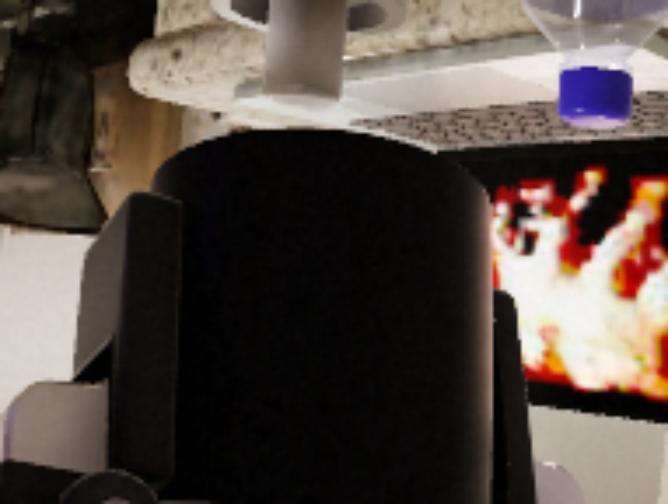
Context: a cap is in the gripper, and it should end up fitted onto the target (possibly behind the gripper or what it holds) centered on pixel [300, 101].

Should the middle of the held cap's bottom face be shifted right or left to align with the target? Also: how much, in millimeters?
4.1 mm left
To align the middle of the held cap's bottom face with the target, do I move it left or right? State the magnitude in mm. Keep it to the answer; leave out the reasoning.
4.1 mm left
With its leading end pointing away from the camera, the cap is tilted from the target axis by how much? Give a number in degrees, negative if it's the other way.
+20
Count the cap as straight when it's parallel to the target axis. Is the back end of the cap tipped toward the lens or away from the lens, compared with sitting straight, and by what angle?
Toward the lens, 20°
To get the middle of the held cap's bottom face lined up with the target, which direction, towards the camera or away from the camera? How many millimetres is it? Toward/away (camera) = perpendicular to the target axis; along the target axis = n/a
Can't tell exactly from this view: probably between 6.0 mm towards and 6.0 mm away. A closer look or another angle would help.
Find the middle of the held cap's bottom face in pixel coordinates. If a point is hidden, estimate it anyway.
[319, 210]
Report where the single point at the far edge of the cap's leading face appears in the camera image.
[313, 269]
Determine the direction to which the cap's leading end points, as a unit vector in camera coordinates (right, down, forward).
[0.05, -0.92, 0.40]
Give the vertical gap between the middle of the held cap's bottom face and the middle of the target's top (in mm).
15.8
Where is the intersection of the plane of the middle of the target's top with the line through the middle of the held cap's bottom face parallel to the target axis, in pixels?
[327, 106]
